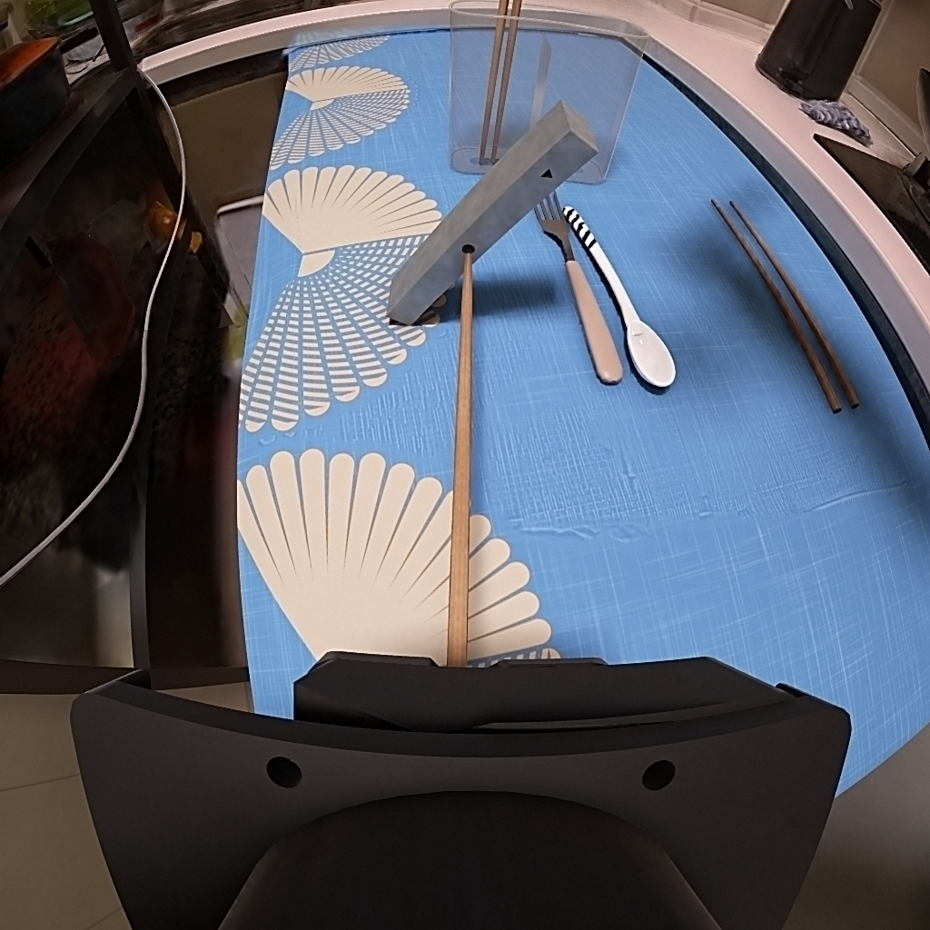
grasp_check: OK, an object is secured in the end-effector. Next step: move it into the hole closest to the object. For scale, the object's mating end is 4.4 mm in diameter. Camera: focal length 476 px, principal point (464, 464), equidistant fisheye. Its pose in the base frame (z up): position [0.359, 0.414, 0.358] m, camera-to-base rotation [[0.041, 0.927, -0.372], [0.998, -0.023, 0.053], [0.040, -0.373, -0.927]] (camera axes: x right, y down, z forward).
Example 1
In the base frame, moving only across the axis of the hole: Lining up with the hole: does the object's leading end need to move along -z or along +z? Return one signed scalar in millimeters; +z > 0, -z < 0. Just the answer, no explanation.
3.7

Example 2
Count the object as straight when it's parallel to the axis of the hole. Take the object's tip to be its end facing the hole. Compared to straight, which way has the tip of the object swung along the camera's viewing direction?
Away from the camera

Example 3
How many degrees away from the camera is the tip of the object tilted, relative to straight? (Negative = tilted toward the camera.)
4.6°

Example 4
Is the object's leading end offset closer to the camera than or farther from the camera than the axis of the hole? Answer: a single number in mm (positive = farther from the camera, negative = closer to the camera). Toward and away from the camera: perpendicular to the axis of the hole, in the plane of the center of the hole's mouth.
3.7

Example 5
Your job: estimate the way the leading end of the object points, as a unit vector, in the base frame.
[-0.99, 0.07, -0.08]

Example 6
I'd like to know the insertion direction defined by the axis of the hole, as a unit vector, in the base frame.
[-1.00, 0.06, 0.00]
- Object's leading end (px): (468, 254)
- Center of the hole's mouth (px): (468, 249)
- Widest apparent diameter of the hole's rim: 13 px
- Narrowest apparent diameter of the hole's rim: 10 px
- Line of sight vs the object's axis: 38.1°
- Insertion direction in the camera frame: [0.02, -0.93, 0.37]
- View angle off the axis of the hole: 42.0°
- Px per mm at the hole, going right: 2.0
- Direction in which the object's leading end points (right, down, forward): [0.02, -0.89, 0.45]

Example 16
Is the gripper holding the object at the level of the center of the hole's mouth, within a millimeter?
Yes
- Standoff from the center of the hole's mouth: 0.3 mm
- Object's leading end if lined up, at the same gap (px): (468, 249)
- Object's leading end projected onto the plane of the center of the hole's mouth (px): (468, 254)
